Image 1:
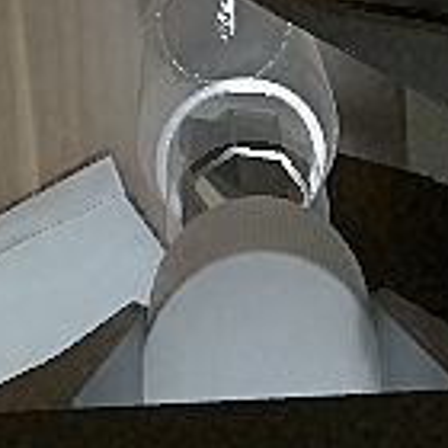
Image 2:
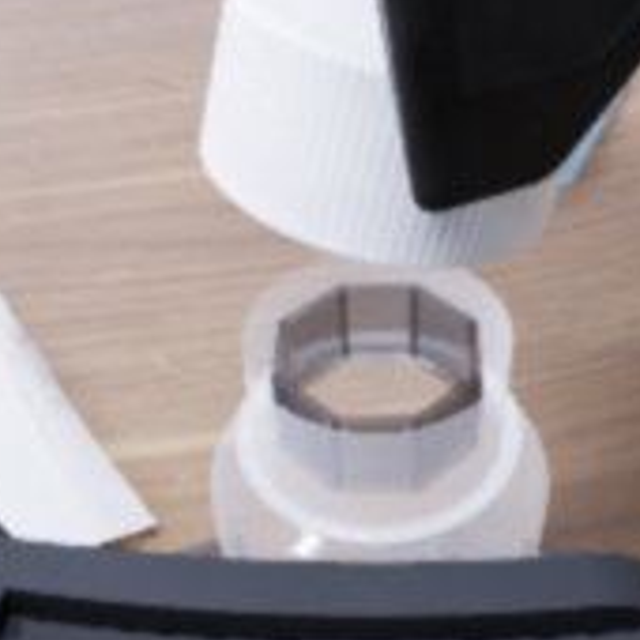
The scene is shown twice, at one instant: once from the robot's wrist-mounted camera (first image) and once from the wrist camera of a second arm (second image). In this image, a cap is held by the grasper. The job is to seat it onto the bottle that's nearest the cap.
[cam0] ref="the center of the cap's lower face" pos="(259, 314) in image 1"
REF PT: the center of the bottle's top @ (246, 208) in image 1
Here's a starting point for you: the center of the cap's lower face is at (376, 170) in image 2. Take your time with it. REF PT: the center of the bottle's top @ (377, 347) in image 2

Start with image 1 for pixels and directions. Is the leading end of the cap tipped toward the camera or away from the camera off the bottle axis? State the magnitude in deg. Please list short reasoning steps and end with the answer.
If it were straight, the cap would be seen about 42° from end-on
It's seen about 28° from end-on
Its tail end leans 42 - 28 = 14° toward the camera, so its leading end points away from the camera
Final answer: Away, 14 deg
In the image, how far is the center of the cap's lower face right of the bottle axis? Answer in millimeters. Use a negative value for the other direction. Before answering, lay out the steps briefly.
Leading end at (259, 314), bottle at (246, 208)
Gap along the axis ≈ 25.4 mm
Pushed straight on, it lands at (247, 207)
Its miss has a component of 0.6 px right
Scale that way ≈ 5.09 px/mm
Offset = 0.6 / 5.09 = 0.1 mm
Final answer: 0.1
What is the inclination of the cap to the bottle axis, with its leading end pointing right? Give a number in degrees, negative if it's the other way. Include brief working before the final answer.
Leading end at (259, 314)
10 mm back along its center line: (260, 352)
If it were straight, that would be at (264, 367)
The difference has a component of 2.3 px left
At about 6.45 px/mm, that's 2.3 / 6.45 = 0.4 mm
Its tail end leans asin(0.4 / 10) = 2° that way, so its leading end points right
Final answer: 2
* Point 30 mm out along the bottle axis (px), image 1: (261, 338)
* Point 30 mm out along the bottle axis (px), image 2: (374, 132)
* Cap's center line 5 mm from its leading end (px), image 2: (386, 127)
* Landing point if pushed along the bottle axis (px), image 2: (378, 348)
